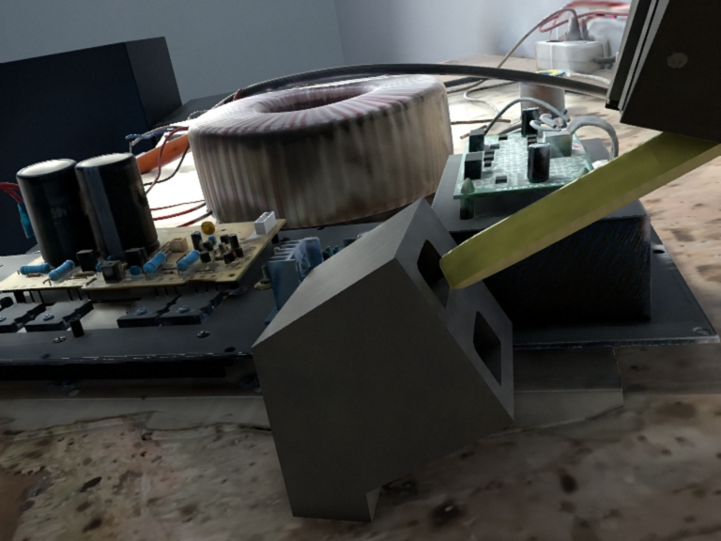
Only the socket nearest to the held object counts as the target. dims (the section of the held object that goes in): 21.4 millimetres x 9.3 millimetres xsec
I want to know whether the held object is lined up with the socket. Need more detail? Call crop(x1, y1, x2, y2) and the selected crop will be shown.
crop(311, 60, 721, 470)
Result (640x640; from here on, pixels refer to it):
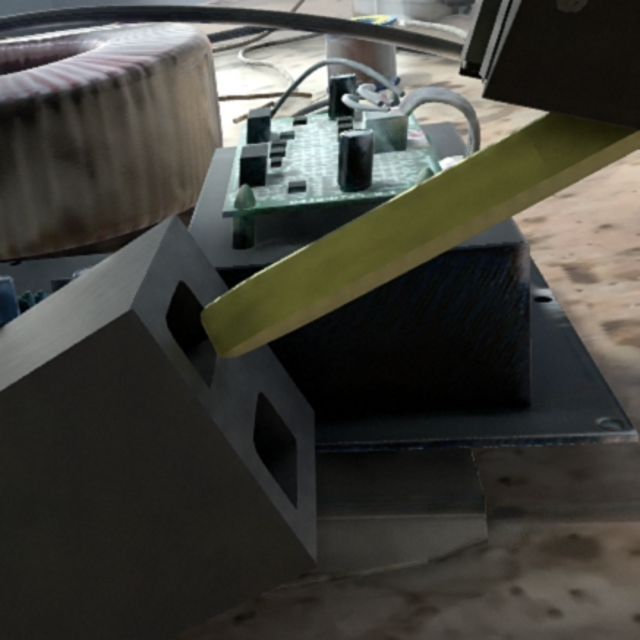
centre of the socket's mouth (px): (194, 328)
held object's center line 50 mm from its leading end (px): (492, 189)
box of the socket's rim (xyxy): [165, 280, 219, 386]
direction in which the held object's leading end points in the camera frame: [-0.81, 0.46, 0.35]
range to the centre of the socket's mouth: 18.1 cm
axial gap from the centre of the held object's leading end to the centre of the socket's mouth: 2.9 mm
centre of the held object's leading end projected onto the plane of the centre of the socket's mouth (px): (201, 344)
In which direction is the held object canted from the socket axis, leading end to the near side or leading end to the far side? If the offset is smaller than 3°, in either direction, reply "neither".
neither
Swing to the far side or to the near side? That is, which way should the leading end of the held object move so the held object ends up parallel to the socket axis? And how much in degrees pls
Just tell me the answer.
far side, 0.8°
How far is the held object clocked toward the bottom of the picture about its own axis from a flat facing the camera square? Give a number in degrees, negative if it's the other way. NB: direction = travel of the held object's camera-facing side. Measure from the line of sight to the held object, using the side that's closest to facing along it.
-8.9
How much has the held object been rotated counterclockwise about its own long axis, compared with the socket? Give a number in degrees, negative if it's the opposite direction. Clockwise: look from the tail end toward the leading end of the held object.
-25.0
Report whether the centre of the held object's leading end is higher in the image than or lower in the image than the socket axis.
lower
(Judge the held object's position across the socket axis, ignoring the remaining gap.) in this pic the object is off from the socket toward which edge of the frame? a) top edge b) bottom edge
b
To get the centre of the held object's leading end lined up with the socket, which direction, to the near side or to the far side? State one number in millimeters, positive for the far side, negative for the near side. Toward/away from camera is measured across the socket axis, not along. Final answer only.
1.2
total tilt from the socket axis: 2.9°
